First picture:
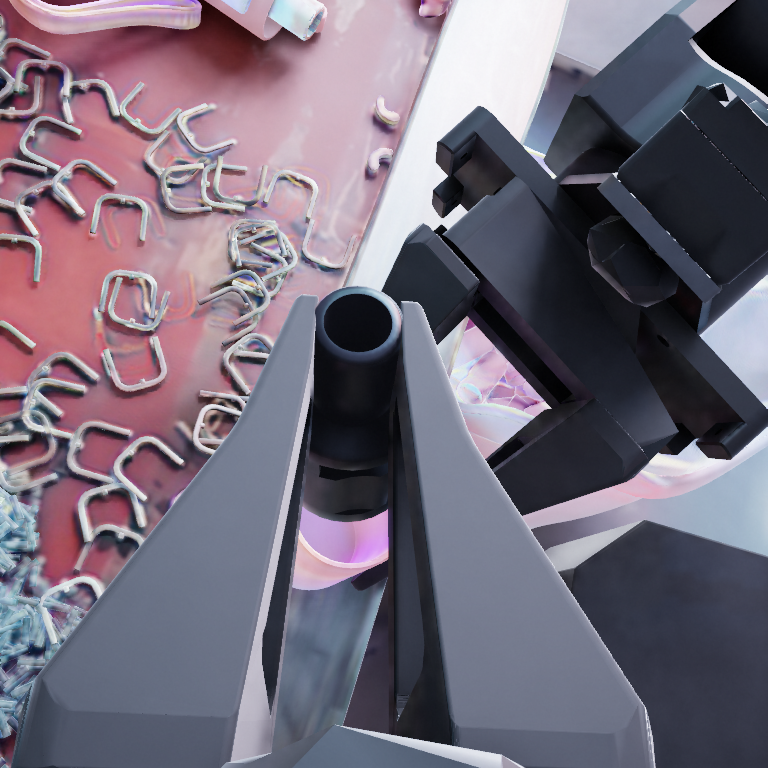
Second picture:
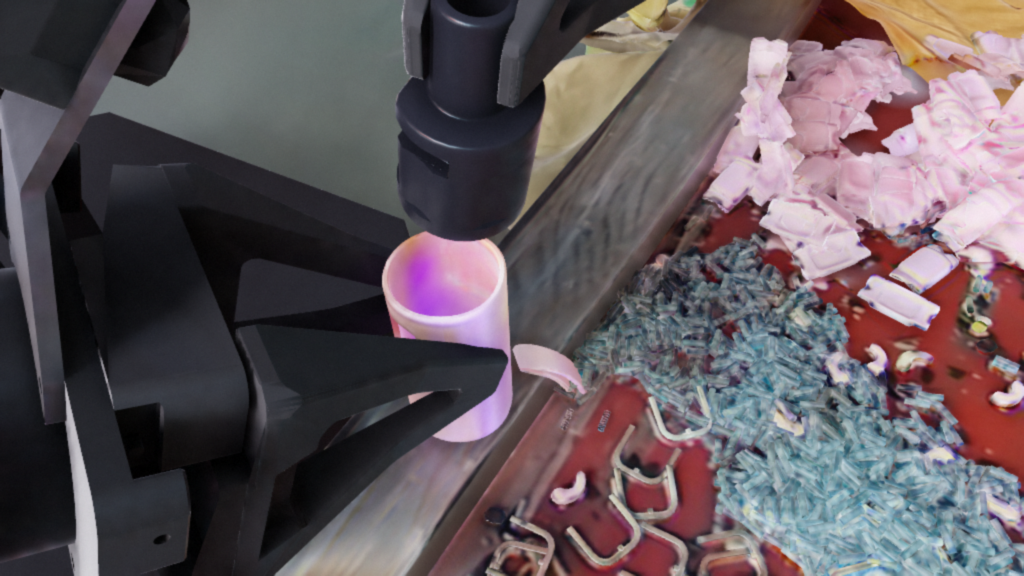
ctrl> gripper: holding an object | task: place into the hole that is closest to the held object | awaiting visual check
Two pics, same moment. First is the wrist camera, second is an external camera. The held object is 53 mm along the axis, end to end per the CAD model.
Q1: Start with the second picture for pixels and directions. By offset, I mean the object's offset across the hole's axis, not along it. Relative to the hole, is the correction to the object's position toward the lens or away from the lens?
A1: Away from the lens
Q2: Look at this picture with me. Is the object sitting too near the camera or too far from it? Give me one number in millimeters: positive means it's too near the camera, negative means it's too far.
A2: +6.1 mm
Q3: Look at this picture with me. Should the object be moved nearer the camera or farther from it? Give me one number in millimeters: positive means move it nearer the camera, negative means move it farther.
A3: -6.1 mm
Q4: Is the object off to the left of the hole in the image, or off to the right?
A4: It's off to the right.
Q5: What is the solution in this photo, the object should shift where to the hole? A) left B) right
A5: A
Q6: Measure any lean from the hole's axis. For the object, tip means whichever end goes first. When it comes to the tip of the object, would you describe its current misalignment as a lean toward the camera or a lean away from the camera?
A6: Away
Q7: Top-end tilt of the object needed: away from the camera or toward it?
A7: The top end needs tilting 13° away from the camera.
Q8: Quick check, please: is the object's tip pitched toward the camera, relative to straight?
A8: No
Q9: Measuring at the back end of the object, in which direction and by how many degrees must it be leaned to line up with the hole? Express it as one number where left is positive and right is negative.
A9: +6°
